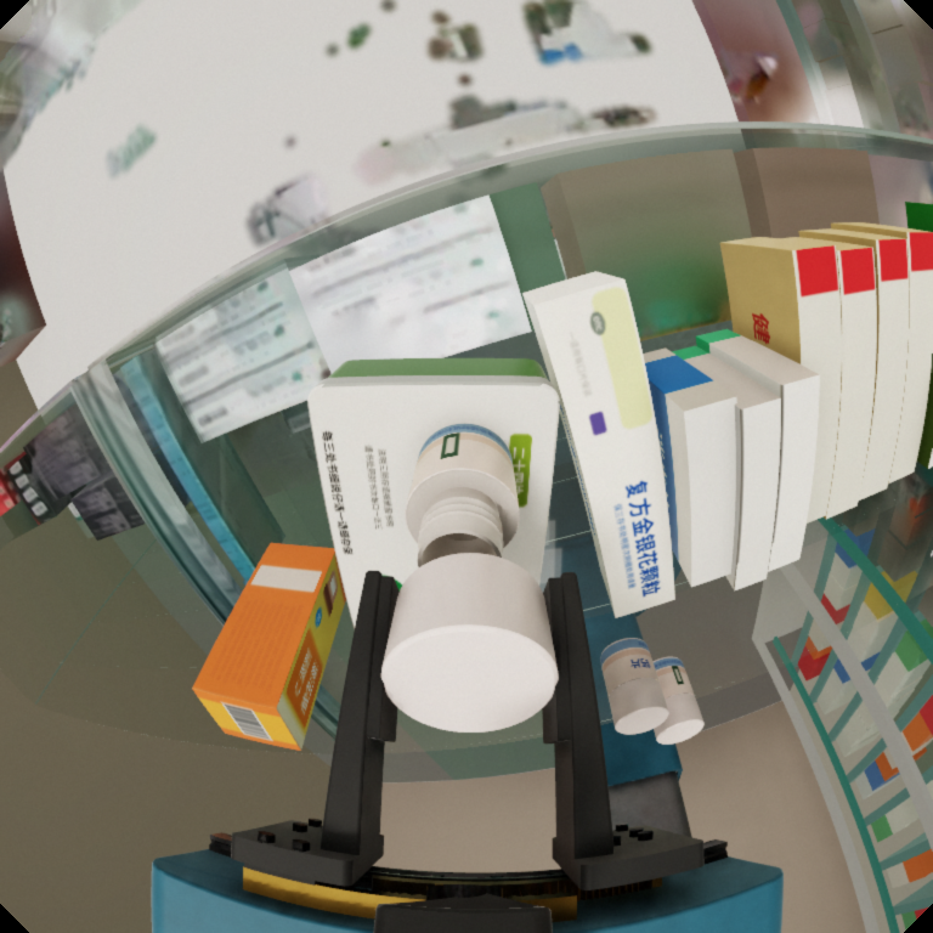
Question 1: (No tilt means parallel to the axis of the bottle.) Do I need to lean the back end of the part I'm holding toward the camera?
No.
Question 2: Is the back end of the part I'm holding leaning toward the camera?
Yes.
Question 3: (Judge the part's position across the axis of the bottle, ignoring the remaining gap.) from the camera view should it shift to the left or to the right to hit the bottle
to the left
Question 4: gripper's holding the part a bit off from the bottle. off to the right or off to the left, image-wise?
to the right
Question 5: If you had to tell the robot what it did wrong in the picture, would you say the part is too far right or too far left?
I'd say it's too far right.
